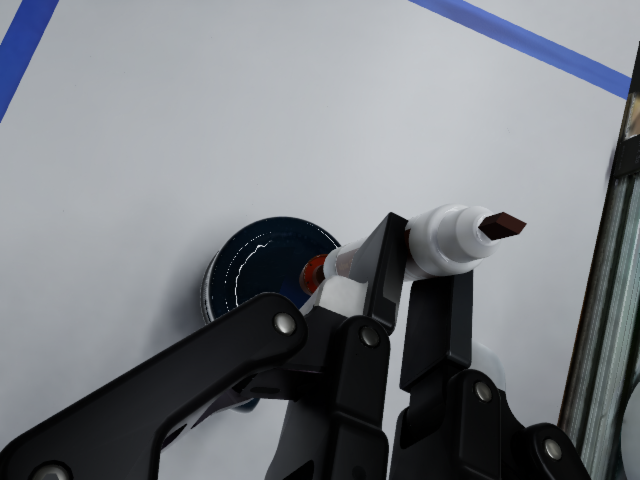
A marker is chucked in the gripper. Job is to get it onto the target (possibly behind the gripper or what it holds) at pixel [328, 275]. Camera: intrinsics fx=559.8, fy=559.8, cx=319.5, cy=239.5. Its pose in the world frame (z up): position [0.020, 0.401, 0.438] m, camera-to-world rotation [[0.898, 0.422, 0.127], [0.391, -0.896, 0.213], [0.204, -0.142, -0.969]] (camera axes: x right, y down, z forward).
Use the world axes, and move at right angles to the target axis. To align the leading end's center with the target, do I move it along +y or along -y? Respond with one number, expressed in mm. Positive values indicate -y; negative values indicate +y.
3.2
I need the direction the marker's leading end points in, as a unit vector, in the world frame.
[-0.05, -0.02, -1.00]
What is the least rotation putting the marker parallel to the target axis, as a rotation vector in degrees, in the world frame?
[1, -3, 0]
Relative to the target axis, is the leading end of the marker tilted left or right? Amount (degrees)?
left, 3°
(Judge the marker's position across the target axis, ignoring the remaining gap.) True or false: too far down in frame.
False
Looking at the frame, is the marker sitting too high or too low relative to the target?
Too high
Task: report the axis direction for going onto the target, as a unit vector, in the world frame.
[0.00, 0.00, -1.00]
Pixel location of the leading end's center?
(344, 269)
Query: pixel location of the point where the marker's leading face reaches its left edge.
(323, 268)
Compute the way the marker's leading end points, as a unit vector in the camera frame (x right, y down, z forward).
[-0.26, 0.13, 0.96]
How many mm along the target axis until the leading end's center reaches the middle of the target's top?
Unclear from nearly end-on: roughly 0 to 15 mm. A side view would settle it.
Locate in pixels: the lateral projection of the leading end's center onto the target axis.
(334, 273)
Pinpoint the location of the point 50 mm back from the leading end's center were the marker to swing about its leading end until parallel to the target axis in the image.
(384, 254)
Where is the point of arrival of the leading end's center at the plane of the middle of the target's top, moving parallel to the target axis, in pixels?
(338, 271)
